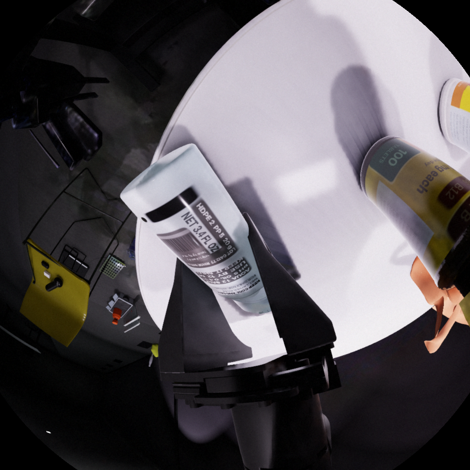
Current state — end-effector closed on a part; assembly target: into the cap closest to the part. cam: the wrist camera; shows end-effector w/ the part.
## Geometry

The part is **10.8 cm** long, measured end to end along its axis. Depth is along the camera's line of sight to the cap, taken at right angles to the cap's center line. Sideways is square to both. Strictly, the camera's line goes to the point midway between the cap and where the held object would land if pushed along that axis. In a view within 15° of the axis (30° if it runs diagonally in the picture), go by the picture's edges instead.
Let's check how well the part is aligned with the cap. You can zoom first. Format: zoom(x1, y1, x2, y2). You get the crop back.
zoom(190, 220, 310, 340)
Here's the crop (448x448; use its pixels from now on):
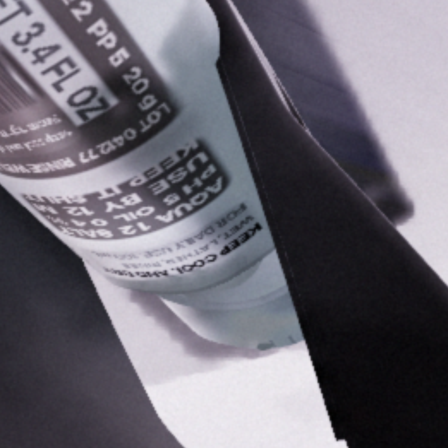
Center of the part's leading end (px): (225, 251)
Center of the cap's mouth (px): (248, 242)
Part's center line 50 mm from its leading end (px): (101, 106)
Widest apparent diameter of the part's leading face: 87 px
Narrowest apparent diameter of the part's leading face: 70 px
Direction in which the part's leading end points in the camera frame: [0.45, 0.64, 0.62]
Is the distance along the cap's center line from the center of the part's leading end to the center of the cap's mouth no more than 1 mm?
Yes
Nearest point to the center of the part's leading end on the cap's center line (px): (247, 241)
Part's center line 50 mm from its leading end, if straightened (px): (106, 98)
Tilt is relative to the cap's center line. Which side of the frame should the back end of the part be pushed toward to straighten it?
Right
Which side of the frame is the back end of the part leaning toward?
Left
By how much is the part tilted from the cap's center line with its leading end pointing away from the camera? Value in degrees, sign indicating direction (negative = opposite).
+1
